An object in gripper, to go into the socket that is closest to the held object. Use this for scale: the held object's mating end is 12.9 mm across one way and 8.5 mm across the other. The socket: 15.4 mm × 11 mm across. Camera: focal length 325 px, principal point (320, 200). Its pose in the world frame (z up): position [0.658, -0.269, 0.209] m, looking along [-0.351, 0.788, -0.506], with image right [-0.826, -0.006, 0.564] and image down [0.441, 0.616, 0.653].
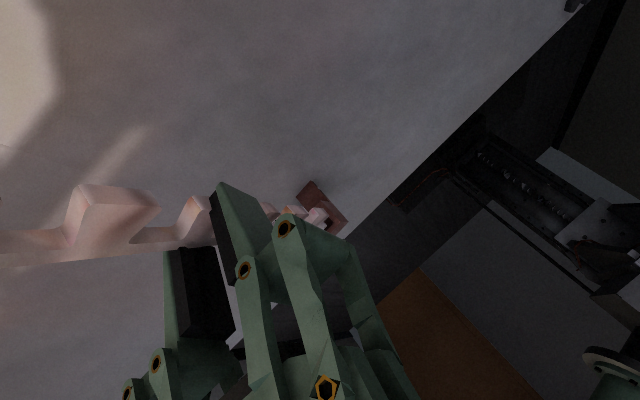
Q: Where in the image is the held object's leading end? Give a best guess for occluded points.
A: (320, 226)
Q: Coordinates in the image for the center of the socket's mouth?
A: (325, 224)
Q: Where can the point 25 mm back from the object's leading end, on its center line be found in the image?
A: (310, 227)
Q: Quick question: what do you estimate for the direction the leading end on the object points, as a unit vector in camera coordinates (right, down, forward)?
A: [0.36, 0.06, 0.93]
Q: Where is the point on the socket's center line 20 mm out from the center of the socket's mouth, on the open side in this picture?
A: (317, 224)
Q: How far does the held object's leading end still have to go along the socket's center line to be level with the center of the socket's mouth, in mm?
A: Can't tell exactly from this far: roughly 0 to 10 mm. A closer look would settle it.
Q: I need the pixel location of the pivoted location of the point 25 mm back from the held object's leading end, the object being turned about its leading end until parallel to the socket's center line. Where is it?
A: (310, 227)
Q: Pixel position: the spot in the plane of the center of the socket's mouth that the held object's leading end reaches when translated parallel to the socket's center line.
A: (322, 226)
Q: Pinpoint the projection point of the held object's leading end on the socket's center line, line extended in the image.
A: (323, 224)
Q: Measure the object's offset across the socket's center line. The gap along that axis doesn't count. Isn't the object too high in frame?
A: No
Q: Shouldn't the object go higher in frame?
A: Yes
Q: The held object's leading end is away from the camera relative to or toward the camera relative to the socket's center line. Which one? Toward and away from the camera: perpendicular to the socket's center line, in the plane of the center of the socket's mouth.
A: away
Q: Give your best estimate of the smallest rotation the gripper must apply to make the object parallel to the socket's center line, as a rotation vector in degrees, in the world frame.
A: [0, 0, 0]
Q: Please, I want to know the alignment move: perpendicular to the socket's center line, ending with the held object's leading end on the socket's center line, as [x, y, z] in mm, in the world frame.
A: [-3.0, -2.2, 0.4]
